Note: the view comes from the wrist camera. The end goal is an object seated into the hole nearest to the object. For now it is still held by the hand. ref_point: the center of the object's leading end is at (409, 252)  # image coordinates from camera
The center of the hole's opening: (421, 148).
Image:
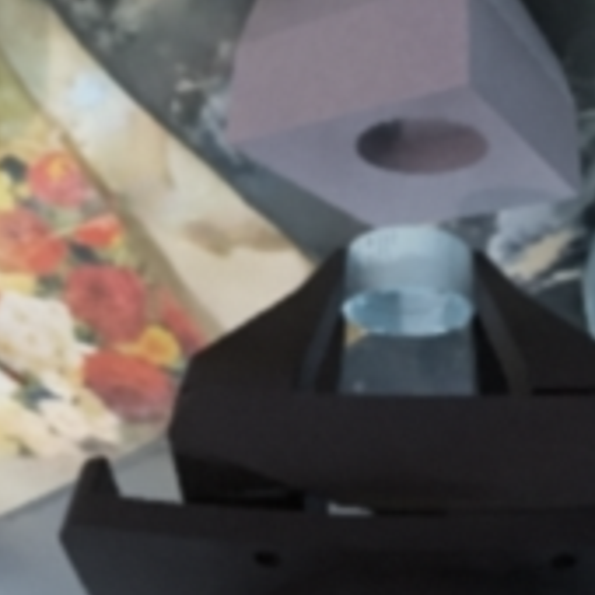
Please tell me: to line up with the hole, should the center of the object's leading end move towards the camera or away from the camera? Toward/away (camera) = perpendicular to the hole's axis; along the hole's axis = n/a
towards
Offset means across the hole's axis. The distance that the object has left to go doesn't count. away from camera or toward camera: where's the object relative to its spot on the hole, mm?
away from camera, 5.7 mm
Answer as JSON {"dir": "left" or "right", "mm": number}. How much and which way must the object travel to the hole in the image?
{"dir": "right", "mm": 2.8}
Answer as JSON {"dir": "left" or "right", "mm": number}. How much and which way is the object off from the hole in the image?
{"dir": "left", "mm": 2.8}
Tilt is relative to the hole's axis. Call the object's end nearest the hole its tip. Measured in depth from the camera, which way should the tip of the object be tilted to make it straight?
Toward the camera
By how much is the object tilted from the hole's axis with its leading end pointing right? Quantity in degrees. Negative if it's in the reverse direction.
0
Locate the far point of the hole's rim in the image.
(421, 174)
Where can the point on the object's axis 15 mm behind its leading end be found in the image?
(408, 308)
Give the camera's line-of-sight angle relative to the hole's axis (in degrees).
65°
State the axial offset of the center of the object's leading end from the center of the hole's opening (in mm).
25.6 mm
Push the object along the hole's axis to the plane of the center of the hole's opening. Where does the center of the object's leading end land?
(410, 157)
